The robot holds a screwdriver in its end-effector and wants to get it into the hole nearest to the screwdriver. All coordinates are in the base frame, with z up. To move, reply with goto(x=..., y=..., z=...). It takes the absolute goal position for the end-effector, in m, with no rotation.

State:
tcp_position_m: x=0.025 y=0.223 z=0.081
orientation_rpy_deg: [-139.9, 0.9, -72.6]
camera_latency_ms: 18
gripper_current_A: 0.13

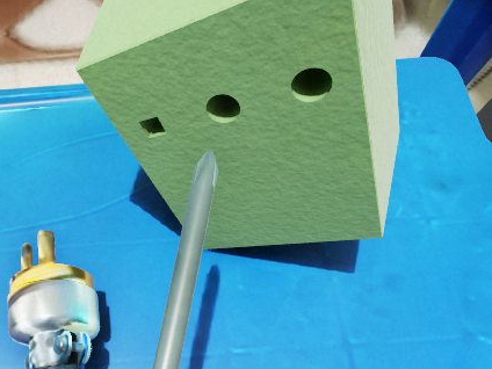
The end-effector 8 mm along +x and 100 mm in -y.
goto(x=0.033, y=0.123, z=0.081)
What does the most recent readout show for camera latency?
18 ms
